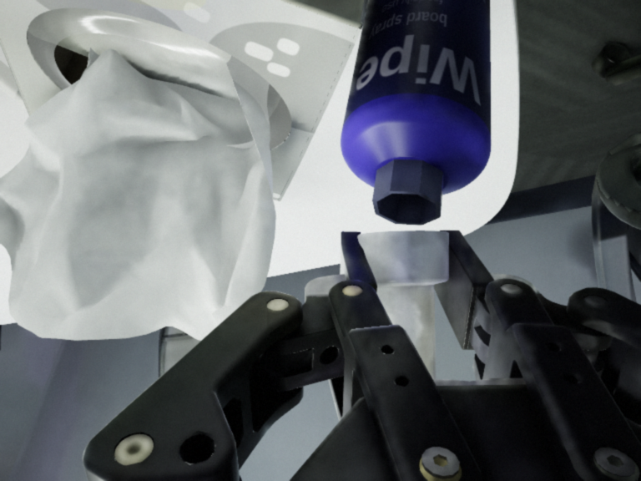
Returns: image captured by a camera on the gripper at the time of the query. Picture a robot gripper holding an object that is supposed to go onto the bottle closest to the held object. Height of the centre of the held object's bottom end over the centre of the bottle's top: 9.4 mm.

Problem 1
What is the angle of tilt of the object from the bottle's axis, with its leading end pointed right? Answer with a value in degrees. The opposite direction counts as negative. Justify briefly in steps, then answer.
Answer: Leading end at (402, 233)
20 mm back along its center line: (404, 297)
If it were straight, that would be at (395, 292)
The difference has a component of 9.3 px right
At about 3.29 px/mm, that's 9.3 / 3.29 = 2.8 mm
Its tail end leans asin(2.8 / 20) = 8° that way, so its leading end points left
Answer: -8

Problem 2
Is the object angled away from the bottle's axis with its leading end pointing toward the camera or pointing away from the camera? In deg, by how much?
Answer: 23° toward
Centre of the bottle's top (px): (406, 209)
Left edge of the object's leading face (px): (357, 235)
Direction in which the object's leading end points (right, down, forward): [-0.02, -1.00, 0.05]
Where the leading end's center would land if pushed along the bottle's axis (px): (405, 208)
